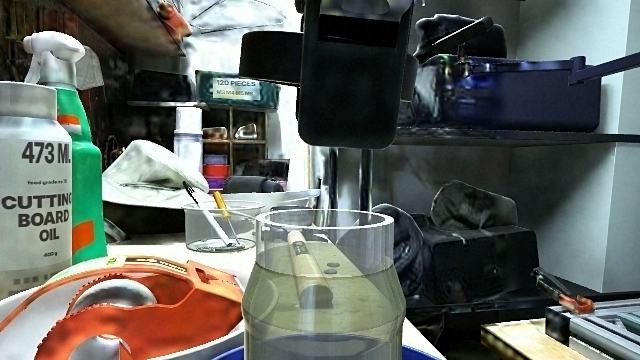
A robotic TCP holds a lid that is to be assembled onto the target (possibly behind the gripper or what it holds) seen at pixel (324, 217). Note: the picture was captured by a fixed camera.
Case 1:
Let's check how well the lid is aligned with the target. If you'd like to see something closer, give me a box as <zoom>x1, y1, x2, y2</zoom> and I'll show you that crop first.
<zoom>240, 0, 500, 260</zoom>
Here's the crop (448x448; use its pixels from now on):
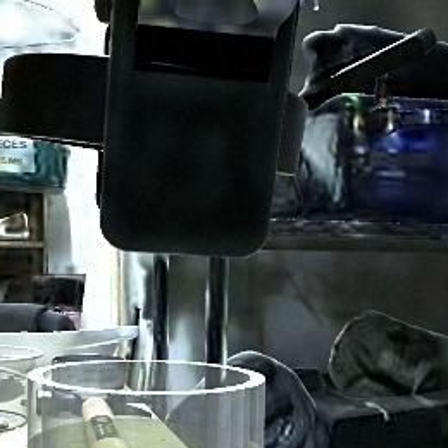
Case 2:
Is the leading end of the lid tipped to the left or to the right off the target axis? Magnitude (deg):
7° left
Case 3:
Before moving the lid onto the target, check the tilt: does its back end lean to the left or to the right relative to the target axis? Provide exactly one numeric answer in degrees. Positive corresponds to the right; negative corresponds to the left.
7
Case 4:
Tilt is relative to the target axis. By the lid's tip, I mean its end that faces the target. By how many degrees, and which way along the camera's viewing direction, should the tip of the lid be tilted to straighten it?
10° toward the camera
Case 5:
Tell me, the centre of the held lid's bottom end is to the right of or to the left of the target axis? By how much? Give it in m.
0.0004 m left
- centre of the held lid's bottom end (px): (147, 155)
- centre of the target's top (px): (146, 374)
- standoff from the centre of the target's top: 0.0373 m
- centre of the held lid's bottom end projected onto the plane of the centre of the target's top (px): (143, 374)
